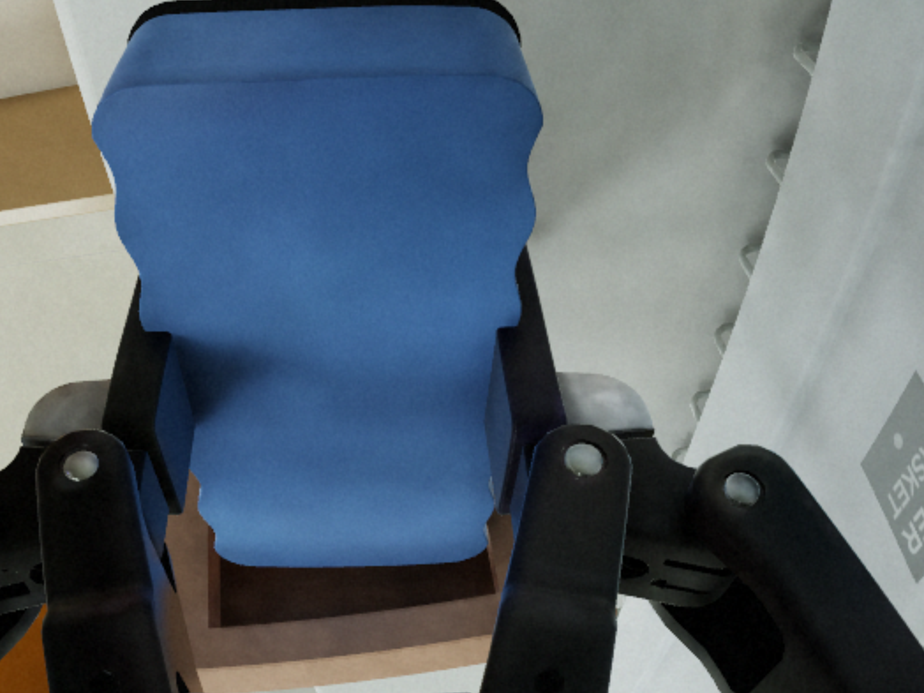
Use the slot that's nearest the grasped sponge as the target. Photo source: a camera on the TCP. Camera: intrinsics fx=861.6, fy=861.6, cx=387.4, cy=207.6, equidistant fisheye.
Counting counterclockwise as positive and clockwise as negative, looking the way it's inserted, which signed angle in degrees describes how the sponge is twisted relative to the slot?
-5°

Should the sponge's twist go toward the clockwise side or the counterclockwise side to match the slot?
counterclockwise

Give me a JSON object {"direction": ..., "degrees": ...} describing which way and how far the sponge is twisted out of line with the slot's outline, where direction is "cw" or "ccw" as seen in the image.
{"direction": "cw", "degrees": 5}

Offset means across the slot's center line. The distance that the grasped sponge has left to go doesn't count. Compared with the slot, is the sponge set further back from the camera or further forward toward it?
Further back

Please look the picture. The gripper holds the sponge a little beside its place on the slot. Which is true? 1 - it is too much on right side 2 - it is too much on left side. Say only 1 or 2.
1

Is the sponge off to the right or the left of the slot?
It's off to the right.

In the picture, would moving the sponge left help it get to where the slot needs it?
Yes

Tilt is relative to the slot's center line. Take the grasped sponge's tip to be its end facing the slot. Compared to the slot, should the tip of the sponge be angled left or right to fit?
Right.

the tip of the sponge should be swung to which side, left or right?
right

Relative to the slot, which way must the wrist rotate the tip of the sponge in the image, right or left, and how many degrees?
Right, 4 degrees
